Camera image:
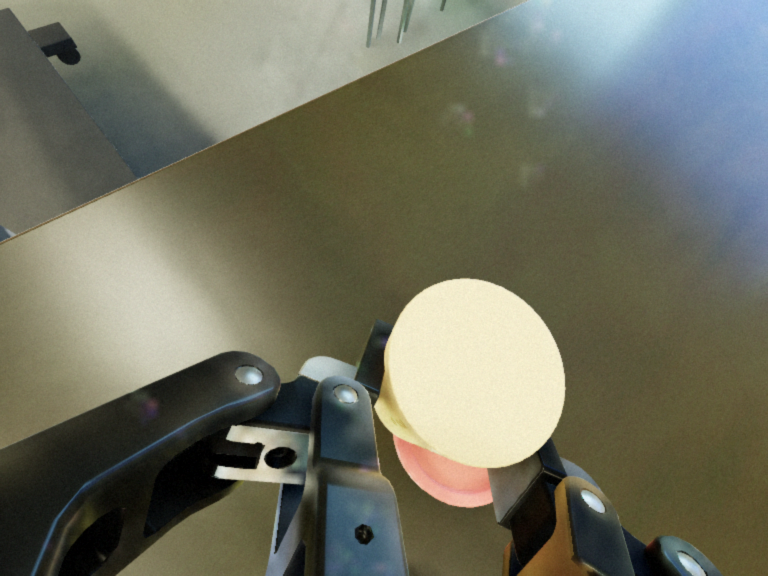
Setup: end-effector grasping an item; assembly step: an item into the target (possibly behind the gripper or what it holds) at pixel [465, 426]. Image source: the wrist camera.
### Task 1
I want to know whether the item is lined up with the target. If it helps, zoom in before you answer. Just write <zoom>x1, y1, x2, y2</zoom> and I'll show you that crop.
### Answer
<zoom>230, 160, 620, 550</zoom>
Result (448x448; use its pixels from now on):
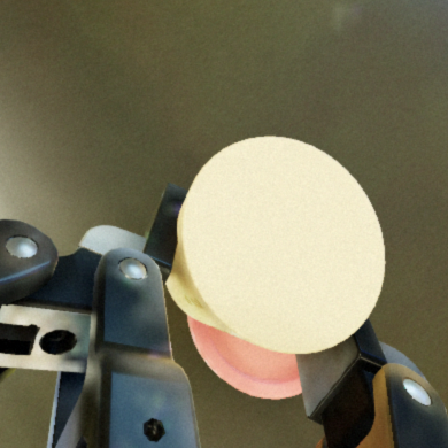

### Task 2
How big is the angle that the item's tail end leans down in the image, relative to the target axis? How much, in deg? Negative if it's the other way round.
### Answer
-2.5

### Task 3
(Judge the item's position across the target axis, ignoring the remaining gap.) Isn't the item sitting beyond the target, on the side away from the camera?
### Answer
No

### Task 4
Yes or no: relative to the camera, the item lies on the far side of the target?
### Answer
No

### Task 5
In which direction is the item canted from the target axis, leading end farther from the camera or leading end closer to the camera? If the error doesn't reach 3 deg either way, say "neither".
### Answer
neither

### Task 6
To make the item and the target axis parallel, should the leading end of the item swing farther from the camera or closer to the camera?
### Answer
farther

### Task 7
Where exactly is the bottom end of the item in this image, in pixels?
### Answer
(218, 263)

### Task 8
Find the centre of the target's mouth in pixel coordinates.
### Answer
(270, 305)

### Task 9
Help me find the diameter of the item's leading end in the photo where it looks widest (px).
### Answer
120

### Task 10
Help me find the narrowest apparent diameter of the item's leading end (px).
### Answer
109

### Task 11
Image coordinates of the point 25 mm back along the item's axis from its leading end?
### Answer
(244, 252)

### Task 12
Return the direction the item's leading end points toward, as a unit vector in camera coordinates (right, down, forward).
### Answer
[-0.19, 0.38, 0.91]

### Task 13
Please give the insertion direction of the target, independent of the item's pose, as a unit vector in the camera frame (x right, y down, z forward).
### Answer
[-0.16, 0.34, 0.93]

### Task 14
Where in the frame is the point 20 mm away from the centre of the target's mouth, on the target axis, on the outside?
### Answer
(296, 306)

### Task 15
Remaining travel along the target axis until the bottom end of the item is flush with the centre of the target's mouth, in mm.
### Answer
3.1 mm

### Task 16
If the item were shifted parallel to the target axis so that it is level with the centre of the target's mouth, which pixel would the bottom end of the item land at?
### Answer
(216, 264)

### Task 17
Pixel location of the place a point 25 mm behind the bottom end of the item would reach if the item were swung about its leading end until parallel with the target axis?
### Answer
(241, 257)

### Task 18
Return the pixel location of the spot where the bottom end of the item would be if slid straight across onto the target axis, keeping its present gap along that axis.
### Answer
(274, 305)

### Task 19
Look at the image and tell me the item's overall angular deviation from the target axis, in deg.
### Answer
3.2
